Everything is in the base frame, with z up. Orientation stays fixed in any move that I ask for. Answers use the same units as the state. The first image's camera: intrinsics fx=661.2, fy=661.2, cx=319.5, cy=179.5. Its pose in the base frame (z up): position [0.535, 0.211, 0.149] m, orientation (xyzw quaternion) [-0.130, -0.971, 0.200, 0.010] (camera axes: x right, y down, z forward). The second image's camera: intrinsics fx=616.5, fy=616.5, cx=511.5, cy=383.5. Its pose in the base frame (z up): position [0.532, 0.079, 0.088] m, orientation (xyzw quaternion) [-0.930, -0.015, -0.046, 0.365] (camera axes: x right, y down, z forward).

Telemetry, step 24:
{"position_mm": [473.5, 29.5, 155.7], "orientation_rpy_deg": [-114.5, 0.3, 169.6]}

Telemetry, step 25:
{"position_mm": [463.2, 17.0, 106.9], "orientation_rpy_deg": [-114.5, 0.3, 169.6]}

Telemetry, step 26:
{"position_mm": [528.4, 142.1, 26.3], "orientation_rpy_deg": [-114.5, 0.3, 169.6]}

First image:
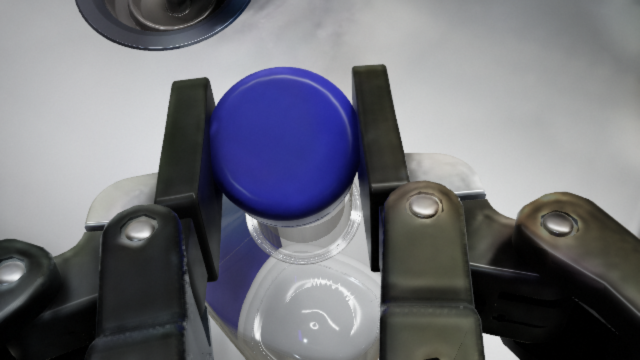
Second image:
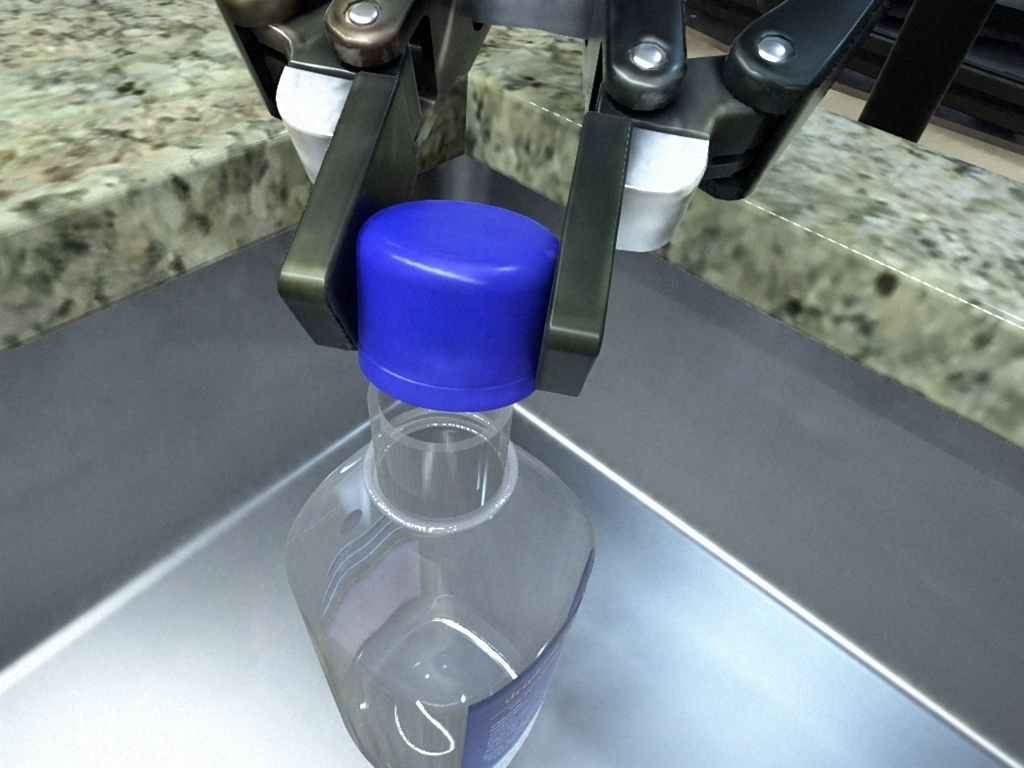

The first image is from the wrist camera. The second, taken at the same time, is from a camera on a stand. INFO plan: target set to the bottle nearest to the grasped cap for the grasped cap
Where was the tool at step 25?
[463.2, 17.0, 106.9]
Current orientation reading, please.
[-114.5, 0.3, 169.6]
